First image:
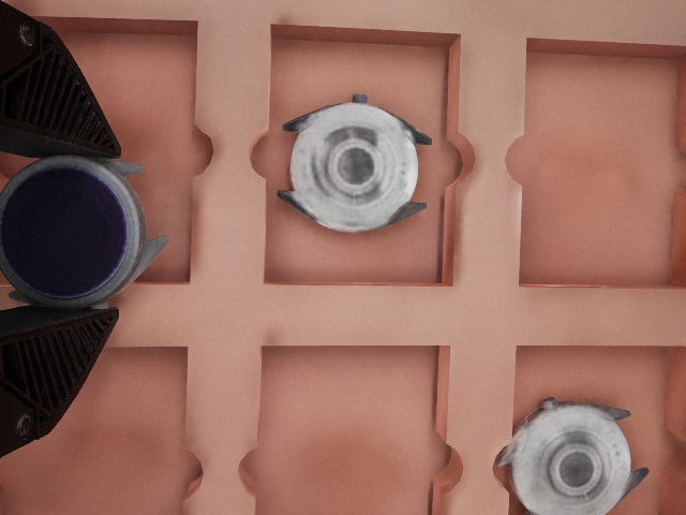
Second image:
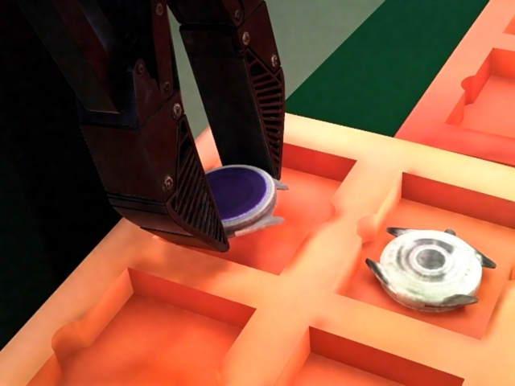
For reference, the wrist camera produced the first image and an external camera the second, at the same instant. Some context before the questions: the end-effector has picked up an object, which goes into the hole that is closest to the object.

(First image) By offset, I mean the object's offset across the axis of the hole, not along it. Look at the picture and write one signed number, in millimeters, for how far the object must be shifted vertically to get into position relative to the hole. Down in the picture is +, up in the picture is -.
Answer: -23.7 mm
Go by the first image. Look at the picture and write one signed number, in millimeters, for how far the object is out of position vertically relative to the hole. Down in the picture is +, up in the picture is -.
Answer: +23.7 mm
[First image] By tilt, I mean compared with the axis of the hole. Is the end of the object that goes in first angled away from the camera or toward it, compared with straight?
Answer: toward
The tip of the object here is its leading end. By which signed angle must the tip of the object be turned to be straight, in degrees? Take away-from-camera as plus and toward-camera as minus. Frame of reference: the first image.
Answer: +7°
